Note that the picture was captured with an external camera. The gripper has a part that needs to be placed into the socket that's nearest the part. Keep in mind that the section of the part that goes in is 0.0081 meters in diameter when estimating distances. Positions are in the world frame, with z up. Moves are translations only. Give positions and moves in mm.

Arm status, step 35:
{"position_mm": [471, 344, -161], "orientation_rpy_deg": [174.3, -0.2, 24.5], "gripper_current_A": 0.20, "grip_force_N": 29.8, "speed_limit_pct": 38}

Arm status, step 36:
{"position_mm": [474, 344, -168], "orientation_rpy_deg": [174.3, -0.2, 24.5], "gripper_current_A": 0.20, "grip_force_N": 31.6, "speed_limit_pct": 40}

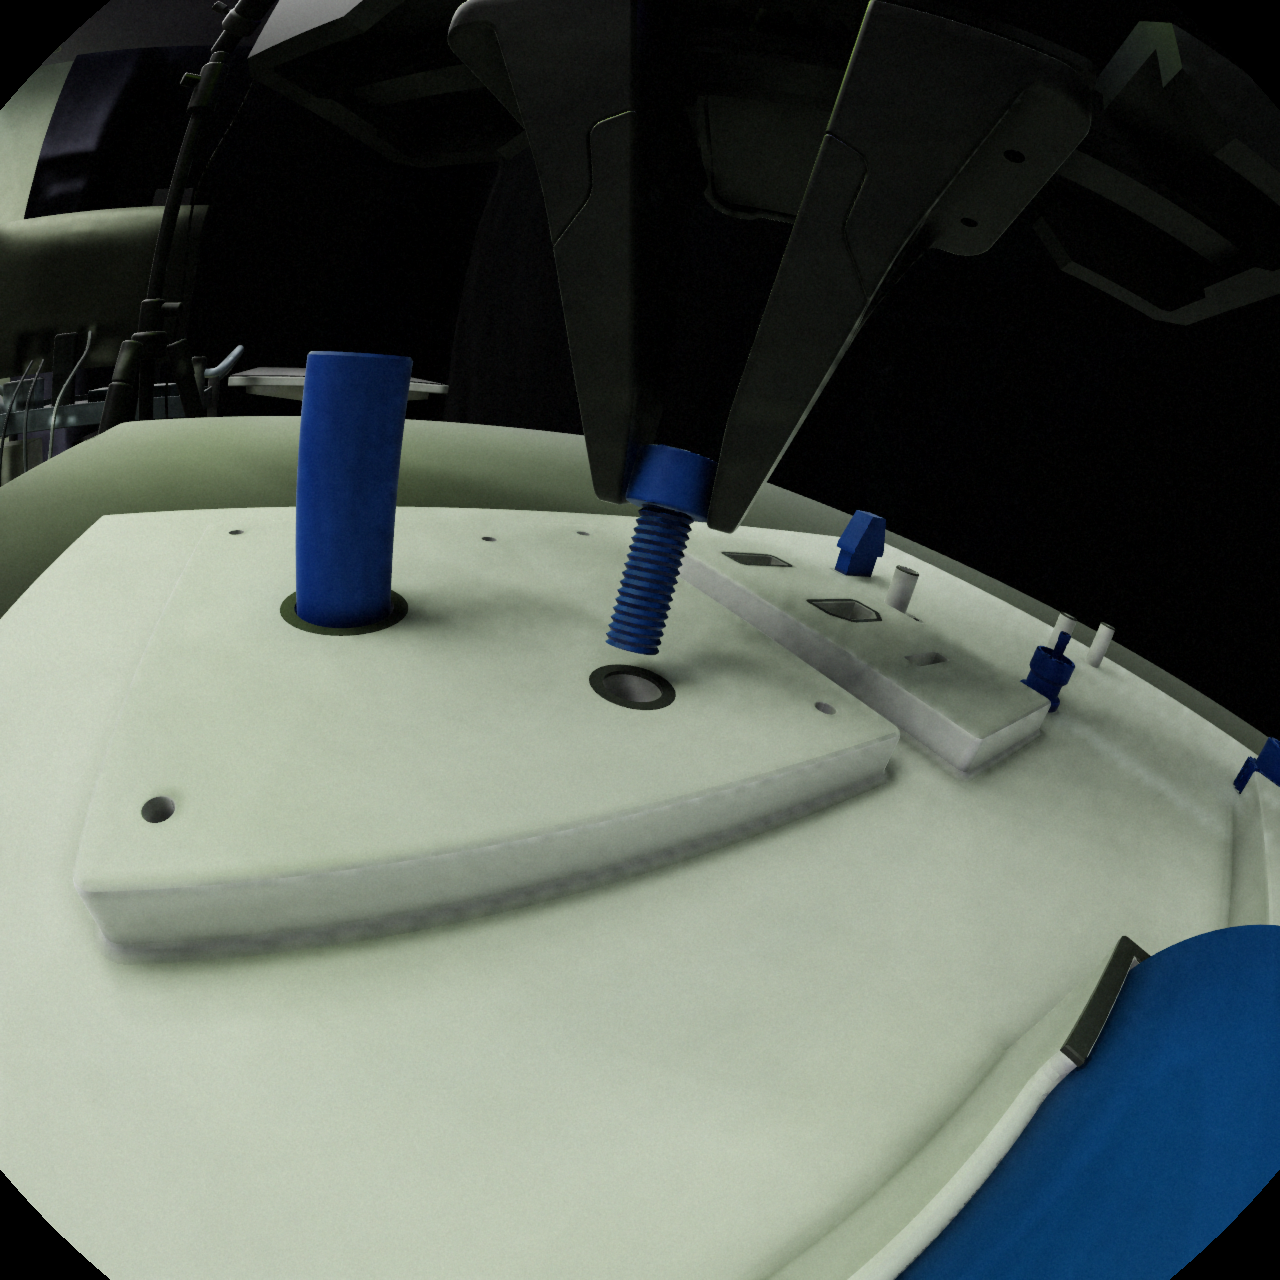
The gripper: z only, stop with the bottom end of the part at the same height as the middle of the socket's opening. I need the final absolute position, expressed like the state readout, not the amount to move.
[474, 344, -173]
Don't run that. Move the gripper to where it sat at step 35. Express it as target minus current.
[-3, 0, 7]
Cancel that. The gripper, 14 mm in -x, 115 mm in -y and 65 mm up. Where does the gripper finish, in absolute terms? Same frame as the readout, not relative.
[460, 229, -103]
